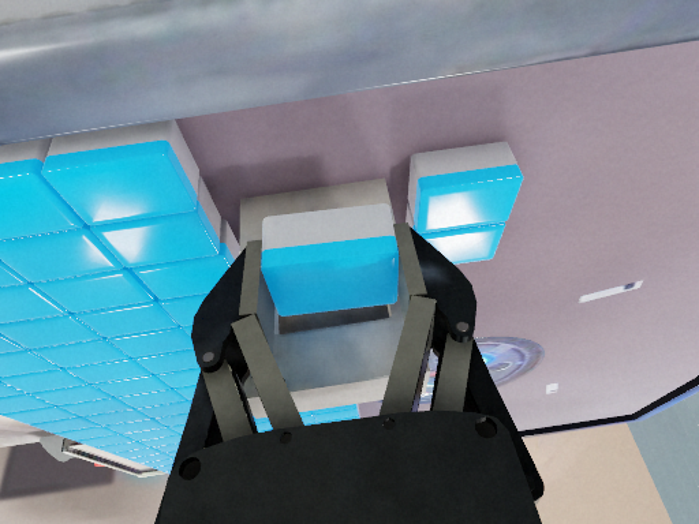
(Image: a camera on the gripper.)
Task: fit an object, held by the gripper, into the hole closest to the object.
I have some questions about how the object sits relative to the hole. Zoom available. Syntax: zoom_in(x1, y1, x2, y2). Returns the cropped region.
zoom_in(220, 120, 470, 370)
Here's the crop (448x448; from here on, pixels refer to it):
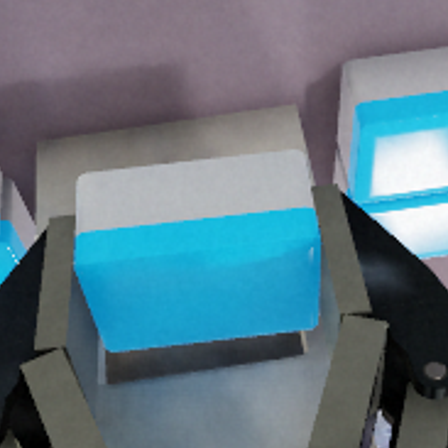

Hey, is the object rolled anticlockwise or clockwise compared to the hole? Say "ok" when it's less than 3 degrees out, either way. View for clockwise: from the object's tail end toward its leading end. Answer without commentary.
ok

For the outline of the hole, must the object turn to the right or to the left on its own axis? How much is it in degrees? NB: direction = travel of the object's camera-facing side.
2 degrees right

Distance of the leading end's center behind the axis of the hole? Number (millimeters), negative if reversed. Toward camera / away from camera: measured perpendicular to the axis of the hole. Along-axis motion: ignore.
1

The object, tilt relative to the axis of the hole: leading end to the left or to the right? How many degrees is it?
1 degree left

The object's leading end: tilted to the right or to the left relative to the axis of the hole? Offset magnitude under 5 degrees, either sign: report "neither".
neither

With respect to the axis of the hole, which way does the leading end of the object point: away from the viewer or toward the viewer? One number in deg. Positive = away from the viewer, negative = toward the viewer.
-3

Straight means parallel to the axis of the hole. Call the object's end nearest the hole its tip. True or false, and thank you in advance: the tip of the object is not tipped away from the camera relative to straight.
True
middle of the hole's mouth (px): (197, 320)
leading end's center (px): (208, 297)
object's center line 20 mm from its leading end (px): (200, 249)
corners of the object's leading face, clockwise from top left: (107, 265), (302, 243), (318, 331), (107, 355)
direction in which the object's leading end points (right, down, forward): [0.07, 0.60, 0.80]
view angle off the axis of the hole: 29 degrees
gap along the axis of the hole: 8 mm
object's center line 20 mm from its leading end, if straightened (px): (200, 253)
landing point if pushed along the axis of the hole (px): (211, 313)
